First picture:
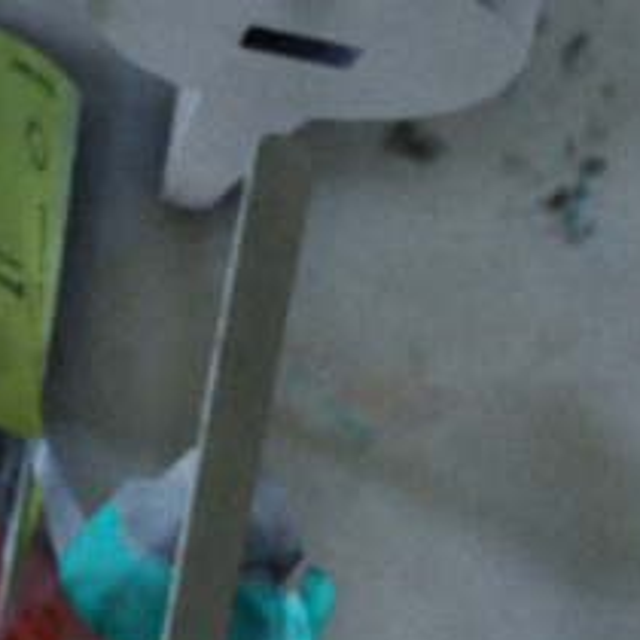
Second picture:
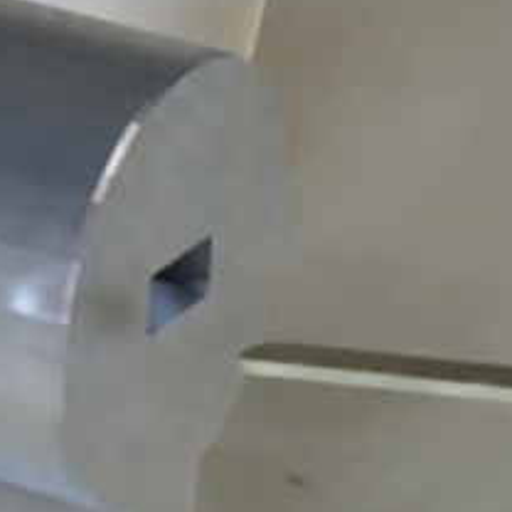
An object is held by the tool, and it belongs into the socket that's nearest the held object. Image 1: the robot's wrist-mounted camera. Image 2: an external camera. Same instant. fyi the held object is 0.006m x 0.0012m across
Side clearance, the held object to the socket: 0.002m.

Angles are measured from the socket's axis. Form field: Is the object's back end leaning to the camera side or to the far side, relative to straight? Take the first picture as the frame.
The back end leans 10.4° to the camera side.

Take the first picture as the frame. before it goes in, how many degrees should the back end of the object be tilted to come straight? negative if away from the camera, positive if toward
-10.4°

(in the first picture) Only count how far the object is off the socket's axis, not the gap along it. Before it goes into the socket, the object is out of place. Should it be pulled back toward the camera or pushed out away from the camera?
Pulled back

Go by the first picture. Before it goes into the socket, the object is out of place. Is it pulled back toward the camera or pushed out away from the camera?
Pushed out

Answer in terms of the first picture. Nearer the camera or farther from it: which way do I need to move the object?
Nearer the camera.

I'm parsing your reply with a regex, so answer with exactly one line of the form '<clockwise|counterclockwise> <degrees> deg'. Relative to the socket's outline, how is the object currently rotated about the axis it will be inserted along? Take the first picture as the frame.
clockwise 7.8 deg
